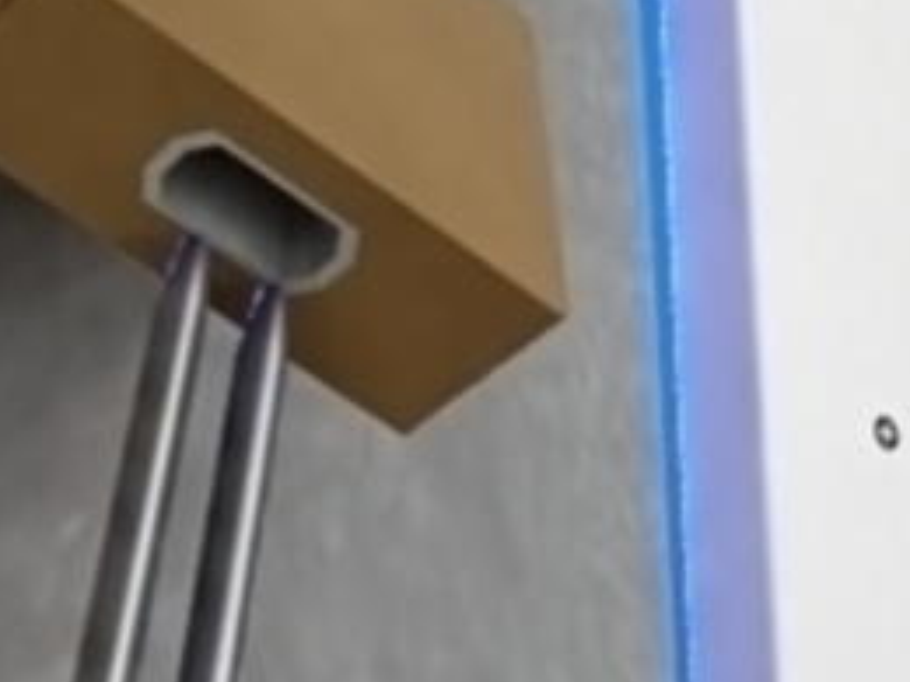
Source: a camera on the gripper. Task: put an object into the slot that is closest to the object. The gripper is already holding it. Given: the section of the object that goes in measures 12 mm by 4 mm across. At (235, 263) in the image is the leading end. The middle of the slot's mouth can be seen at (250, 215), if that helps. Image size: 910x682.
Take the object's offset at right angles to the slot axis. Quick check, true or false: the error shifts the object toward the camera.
False
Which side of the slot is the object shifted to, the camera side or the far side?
The far side, 4.1 mm.
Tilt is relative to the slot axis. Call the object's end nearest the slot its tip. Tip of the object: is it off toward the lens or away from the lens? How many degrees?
Toward the lens, 9.4°
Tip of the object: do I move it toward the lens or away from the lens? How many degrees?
Away from the lens, 9.4°
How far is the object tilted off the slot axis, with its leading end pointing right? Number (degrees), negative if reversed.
+3.9
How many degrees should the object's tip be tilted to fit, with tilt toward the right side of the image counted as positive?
-3.9°
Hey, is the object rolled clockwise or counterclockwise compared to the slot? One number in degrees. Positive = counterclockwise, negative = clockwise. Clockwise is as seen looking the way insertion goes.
+0.7
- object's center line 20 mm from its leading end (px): (198, 465)
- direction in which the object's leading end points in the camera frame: [0.21, -0.74, 0.64]
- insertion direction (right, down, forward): [0.14, -0.63, 0.76]
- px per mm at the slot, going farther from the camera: 9.9
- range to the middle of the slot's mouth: 14.4 cm
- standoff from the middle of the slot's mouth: 1.3 mm
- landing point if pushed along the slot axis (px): (236, 254)
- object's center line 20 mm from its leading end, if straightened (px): (219, 439)
